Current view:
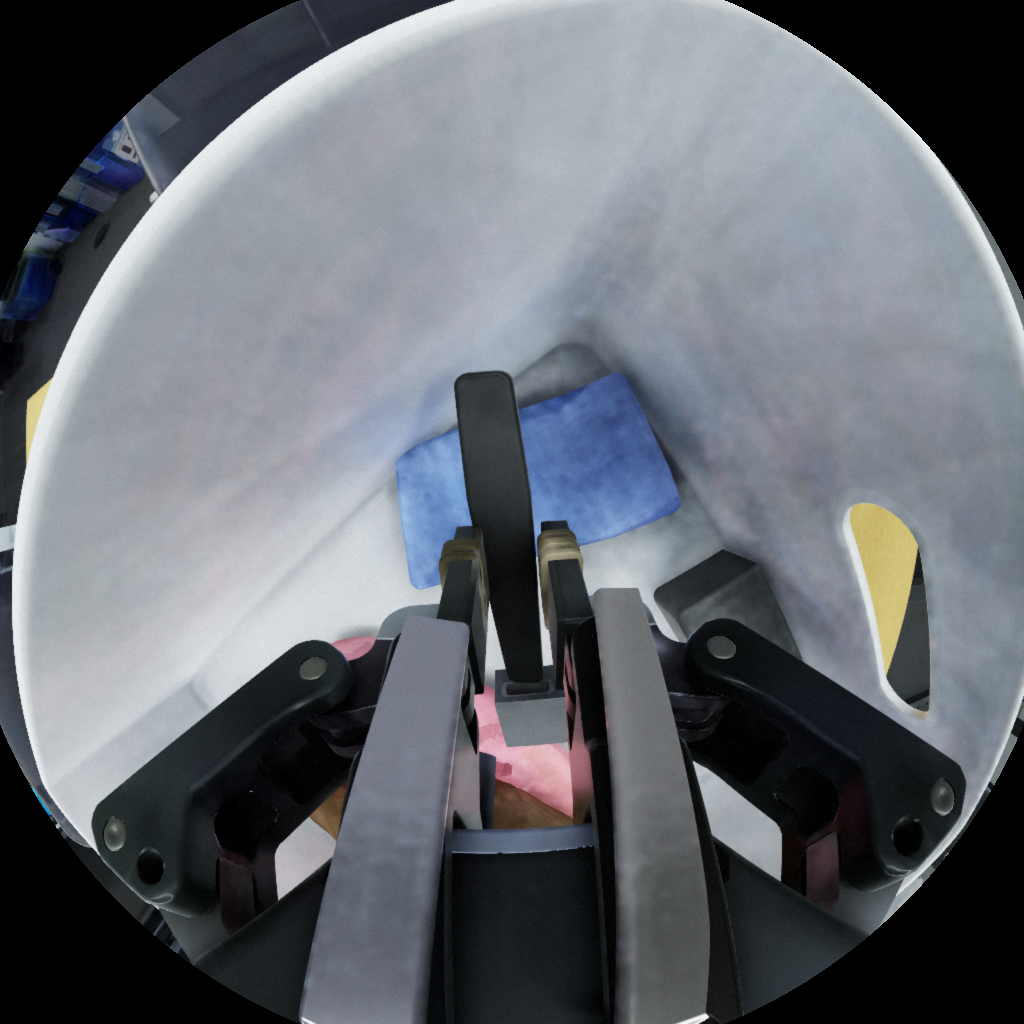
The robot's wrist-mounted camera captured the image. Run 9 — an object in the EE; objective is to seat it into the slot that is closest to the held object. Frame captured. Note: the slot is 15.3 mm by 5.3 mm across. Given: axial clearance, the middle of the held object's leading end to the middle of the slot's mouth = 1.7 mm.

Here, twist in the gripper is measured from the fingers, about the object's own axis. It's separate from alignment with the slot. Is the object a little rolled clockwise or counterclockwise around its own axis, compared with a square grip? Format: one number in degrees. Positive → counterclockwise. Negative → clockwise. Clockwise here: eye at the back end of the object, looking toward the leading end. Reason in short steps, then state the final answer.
Across its leading end, its midline runs from (510, 679) to (542, 680)
Square in the fingers, that would run from (510, 681) to (542, 678)
So it's rolled about 7° clockwise
Final answer: -7
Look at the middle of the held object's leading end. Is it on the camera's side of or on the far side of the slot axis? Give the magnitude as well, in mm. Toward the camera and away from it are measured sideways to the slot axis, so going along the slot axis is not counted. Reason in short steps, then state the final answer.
Leading end at (526, 679), slot at (527, 688)
Gap along the axis ≈ 1.7 mm
Pushed straight in, it lands at (527, 682)
Its miss has a component of 5.5 px away from the camera
Scale that way ≈ 2.17 px/mm
Offset = 5.5 / 2.17 = 2.5 mm
Final answer: far side, 2.5 mm
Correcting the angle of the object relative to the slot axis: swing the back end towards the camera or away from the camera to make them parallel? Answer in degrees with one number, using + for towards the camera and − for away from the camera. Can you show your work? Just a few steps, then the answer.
Leading end at (526, 679)
50 mm back along its center line: (511, 573)
If it were straight, that would be at (510, 572)
The difference has a component of 1.9 px towards the camera
At about 2.17 px/mm, that's 1.9 / 2.17 = 0.9 mm
Its back end leans asin(0.9 / 50) = 1° that way, so its leading end points away from the camera
Final answer: -1
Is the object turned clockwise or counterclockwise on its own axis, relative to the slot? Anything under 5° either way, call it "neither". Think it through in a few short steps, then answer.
Across its leading end, its midline runs from (510, 679) to (542, 680)
Matched to the slot, that would run from (510, 681) to (542, 678)
So it's rolled about 7° clockwise
Final answer: clockwise
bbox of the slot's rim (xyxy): [506, 680, 549, 695]
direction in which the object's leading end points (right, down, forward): [0.11, 0.87, 0.48]
